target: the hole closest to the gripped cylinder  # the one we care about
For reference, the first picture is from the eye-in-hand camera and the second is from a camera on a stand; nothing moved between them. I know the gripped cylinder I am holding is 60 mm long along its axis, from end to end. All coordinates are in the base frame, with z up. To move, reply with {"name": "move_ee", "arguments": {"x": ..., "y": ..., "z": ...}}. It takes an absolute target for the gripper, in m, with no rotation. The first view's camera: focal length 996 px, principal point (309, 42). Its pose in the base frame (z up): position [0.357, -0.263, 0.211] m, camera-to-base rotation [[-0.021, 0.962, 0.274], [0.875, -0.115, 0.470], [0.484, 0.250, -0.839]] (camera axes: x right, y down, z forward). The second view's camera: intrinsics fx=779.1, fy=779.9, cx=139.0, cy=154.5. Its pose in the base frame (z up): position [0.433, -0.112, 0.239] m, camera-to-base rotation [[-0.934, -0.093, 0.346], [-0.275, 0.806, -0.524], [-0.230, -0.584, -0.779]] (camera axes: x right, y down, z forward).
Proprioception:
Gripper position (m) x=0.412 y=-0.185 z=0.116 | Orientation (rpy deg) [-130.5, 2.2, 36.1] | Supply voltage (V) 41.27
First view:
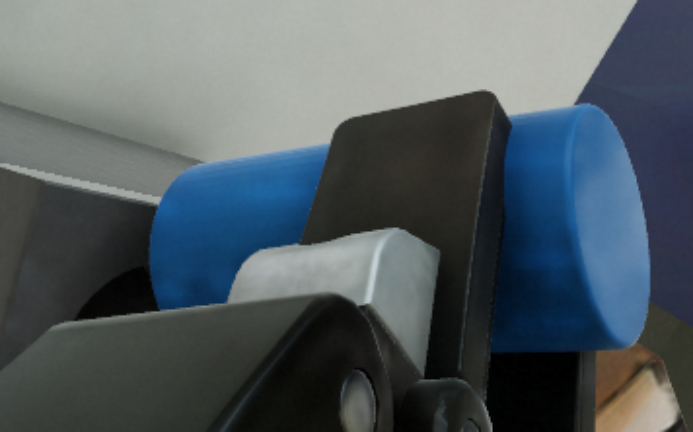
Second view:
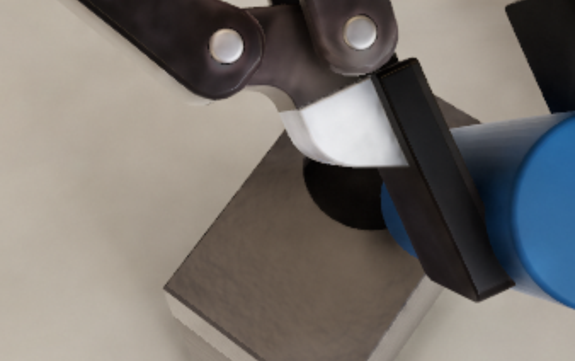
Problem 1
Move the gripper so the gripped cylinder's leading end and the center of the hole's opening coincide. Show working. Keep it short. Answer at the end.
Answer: Now at x=0.412 y=-0.185 z=0.116
Move by x=0.017 y=-0.009 z=-0.005
x: 0.412 + 0.017 = 0.429
y: -0.185 - 0.009 = -0.194
z: 0.116 - 0.005 = 0.111
=> {"name": "move_ee", "arguments": {"x": 0.429, "y": -0.194, "z": 0.111}}
